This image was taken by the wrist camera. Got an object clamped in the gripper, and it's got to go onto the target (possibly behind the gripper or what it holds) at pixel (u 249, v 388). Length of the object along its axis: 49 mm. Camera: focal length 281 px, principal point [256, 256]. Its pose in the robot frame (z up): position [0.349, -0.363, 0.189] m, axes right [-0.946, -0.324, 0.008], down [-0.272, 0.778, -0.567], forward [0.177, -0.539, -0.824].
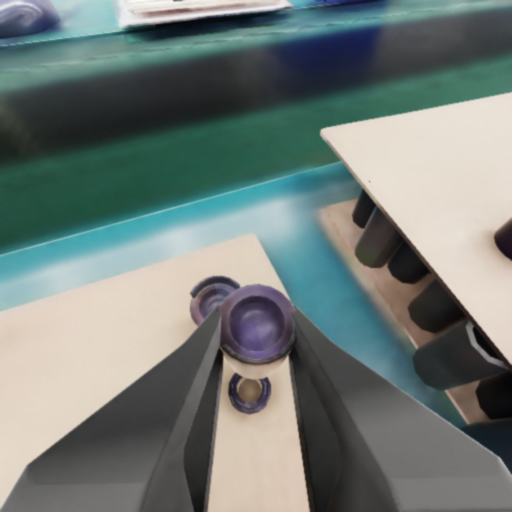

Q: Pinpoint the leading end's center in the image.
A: [255, 346]
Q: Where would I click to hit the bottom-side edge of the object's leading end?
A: [255, 379]
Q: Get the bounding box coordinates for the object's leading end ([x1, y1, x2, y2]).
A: [224, 315, 285, 379]
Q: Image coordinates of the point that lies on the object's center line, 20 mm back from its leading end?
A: [255, 336]
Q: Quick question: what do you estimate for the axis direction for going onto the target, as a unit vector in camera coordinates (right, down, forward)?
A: [-0.01, 0.57, 0.82]
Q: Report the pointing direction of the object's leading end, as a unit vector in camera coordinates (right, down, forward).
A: [-0.01, 0.48, 0.88]
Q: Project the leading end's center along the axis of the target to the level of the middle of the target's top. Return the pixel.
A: [254, 363]
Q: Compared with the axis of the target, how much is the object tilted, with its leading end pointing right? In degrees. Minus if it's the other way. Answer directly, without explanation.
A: -0.4
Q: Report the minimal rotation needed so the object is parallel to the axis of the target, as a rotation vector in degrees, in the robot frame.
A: [6, 2, 0]
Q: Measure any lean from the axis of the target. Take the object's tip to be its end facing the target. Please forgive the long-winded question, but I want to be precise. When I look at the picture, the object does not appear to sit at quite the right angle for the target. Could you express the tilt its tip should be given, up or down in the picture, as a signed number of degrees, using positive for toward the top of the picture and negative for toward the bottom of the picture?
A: -6.0°
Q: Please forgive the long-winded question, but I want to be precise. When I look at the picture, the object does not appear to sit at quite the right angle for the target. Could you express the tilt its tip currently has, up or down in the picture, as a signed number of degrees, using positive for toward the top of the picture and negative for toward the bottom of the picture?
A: +6.0°
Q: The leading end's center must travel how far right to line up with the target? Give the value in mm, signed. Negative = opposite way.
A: -3
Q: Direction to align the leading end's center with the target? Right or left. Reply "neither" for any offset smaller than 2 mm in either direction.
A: left
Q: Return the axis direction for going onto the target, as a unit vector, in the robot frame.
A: [0.00, 0.00, -1.00]
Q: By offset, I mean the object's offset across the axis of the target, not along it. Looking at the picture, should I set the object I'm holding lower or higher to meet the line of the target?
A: lower
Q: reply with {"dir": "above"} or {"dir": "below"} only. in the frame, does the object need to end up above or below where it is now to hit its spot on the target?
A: {"dir": "below"}
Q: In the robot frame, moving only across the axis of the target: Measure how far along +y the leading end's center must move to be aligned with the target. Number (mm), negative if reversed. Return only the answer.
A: 14
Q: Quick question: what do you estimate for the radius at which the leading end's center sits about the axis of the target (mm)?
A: 14
